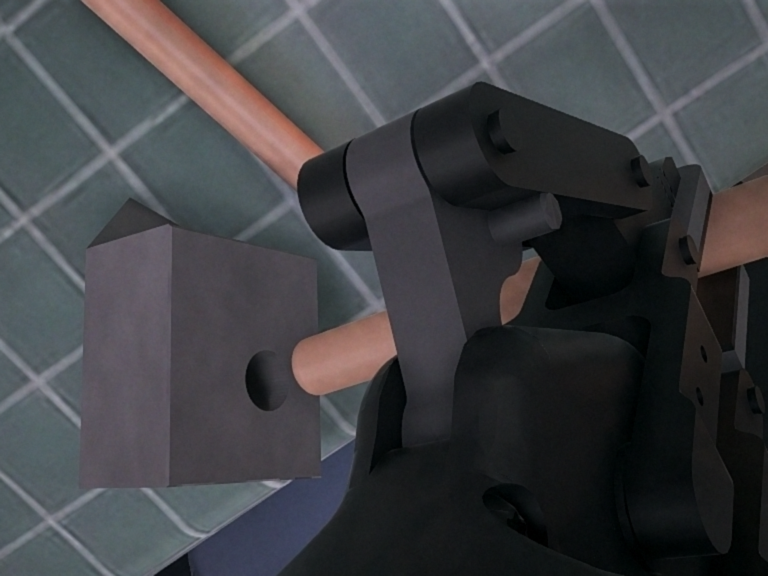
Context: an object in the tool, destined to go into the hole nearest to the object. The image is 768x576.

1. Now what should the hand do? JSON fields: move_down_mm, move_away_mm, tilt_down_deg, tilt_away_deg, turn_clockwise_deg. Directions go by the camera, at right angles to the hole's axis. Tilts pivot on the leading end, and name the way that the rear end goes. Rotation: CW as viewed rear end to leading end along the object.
{"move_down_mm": 1.7, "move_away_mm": -2.2, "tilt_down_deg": 9, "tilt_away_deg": -7, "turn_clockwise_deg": 0}
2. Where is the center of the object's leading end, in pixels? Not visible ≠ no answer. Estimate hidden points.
(305, 369)
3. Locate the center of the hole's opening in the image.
(267, 380)
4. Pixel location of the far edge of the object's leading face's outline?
(320, 368)
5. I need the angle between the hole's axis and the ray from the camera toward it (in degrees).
45°
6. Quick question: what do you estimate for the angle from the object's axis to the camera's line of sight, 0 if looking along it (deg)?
55°
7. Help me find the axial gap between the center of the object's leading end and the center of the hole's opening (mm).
12.3 mm
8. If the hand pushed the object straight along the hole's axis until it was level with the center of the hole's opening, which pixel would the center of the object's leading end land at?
(272, 373)
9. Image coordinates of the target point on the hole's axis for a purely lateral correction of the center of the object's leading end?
(300, 376)
